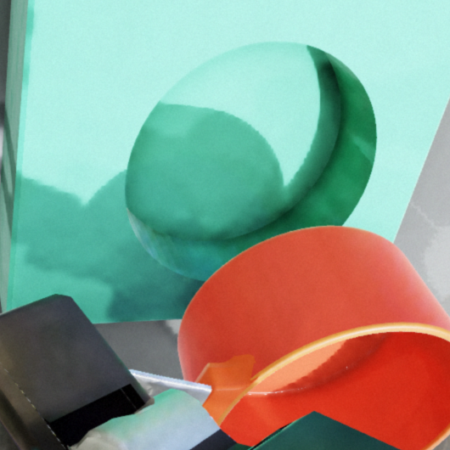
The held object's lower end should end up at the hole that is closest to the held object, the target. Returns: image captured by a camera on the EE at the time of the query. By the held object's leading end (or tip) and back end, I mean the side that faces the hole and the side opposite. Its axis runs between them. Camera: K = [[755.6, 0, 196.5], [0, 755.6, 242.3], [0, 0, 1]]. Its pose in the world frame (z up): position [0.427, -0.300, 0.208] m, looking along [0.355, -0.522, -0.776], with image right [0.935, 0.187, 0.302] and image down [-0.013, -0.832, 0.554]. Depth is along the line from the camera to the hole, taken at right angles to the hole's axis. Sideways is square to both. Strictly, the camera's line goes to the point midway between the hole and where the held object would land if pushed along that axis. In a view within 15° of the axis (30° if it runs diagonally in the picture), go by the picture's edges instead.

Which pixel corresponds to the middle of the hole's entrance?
[256, 173]
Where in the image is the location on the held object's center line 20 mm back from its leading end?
[324, 379]
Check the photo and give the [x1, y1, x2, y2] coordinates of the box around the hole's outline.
[125, 41, 376, 282]
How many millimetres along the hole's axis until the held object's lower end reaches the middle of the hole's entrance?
19.9 mm
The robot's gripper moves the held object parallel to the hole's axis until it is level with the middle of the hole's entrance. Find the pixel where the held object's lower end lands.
[265, 266]
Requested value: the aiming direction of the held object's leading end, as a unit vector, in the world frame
[0.05, 0.14, -0.99]
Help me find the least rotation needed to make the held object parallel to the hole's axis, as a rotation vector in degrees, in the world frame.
[-8, 3, 0]
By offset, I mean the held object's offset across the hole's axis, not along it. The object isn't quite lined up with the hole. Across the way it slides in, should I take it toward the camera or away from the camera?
toward
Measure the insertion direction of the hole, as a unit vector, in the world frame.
[0.00, 0.00, -1.00]
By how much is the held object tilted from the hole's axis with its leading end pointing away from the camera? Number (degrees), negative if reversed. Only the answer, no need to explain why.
-4
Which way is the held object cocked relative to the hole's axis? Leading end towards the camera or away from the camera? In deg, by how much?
4° towards
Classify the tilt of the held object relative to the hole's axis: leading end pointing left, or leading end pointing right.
Right
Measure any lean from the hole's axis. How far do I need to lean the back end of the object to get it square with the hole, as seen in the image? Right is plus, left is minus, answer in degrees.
8°
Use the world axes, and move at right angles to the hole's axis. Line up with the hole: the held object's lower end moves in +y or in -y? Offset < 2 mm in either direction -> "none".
+y
